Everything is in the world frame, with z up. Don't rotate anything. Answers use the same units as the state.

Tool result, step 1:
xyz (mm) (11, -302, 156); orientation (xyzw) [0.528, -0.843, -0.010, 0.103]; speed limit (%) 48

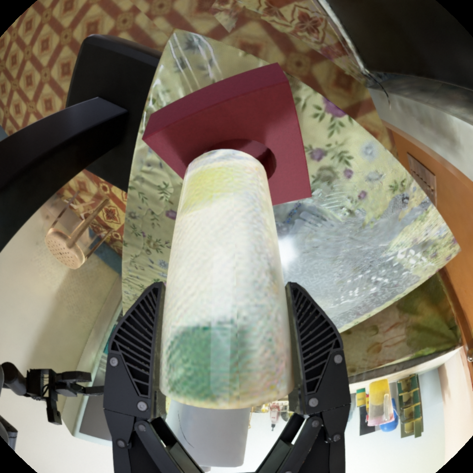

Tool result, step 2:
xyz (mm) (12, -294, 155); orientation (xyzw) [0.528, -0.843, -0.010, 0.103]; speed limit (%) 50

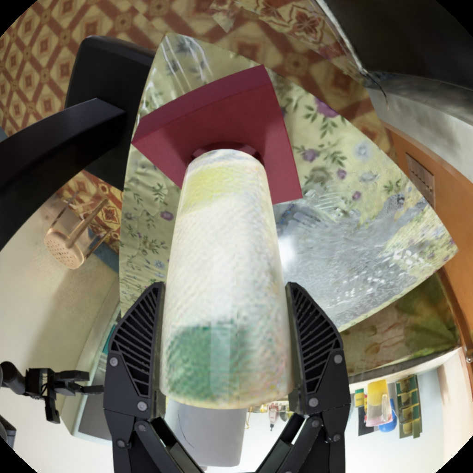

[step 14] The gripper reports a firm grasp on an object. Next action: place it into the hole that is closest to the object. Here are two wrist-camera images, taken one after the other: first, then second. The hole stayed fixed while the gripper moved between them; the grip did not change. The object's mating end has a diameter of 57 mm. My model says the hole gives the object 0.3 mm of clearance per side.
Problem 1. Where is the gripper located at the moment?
(12, -294, 155)

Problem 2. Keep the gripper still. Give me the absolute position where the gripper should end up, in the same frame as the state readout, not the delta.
(12, -294, 155)

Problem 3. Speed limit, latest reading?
50%
